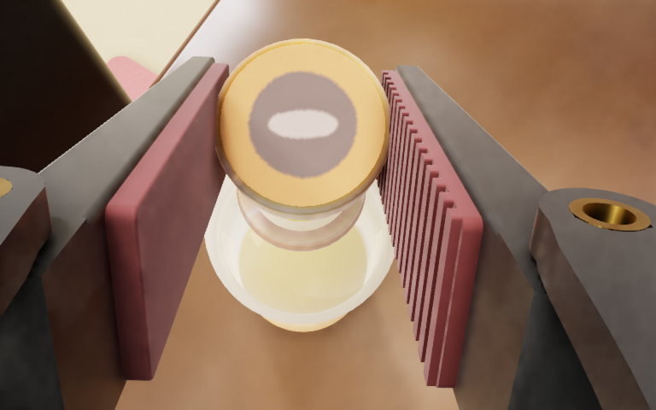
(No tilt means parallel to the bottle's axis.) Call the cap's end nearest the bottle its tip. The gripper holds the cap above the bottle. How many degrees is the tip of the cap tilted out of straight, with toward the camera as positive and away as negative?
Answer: -9°
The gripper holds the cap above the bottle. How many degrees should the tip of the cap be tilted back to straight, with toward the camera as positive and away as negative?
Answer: +9°
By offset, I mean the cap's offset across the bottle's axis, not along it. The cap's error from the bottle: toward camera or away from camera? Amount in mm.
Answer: Toward camera, 1.9 mm.
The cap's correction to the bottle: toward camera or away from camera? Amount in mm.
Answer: Away from camera, 1.9 mm.
